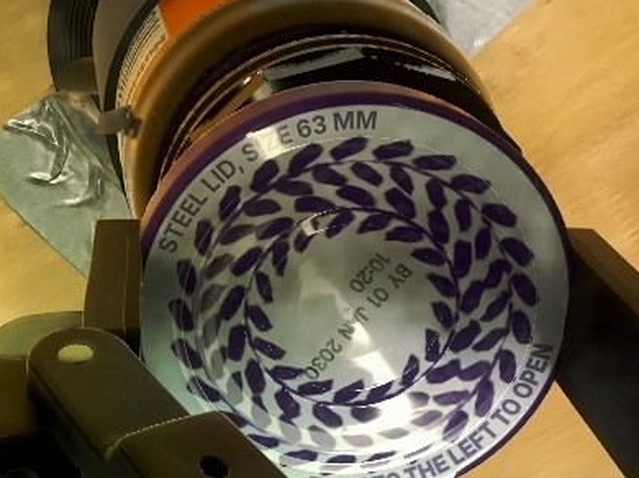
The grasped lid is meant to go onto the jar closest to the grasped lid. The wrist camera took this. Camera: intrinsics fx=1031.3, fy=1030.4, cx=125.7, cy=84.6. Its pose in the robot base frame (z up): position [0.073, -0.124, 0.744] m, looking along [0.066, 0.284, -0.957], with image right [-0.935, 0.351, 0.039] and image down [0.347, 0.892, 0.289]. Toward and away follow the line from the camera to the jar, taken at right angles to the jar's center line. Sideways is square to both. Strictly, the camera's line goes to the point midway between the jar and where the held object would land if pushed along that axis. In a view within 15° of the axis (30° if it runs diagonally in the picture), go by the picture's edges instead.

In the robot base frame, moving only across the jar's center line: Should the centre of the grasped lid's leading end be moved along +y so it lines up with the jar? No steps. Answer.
No

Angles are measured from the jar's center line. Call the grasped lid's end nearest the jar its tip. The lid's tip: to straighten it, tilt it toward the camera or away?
Toward, by 4°.

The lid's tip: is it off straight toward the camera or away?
Away, by 4°.

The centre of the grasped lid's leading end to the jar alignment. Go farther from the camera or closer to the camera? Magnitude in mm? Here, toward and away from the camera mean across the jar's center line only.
Closer, 3 mm

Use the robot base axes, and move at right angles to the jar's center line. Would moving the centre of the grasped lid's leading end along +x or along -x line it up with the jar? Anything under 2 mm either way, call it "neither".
-x

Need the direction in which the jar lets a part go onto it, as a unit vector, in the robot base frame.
[0.00, 0.00, -1.00]

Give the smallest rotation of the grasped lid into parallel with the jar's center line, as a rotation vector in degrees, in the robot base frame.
[-4, -1, 0]

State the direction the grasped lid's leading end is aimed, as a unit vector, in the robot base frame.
[-0.01, 0.07, -1.00]
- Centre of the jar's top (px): (350, 237)
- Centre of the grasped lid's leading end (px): (339, 284)
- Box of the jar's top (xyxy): [166, 58, 533, 397]
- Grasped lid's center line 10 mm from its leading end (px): (353, 313)
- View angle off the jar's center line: 29°
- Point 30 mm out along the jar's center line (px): (406, 334)
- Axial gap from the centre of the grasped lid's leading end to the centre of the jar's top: 6 mm
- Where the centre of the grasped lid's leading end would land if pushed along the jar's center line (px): (330, 265)
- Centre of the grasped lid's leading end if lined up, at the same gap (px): (361, 254)
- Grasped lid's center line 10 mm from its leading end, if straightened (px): (356, 316)
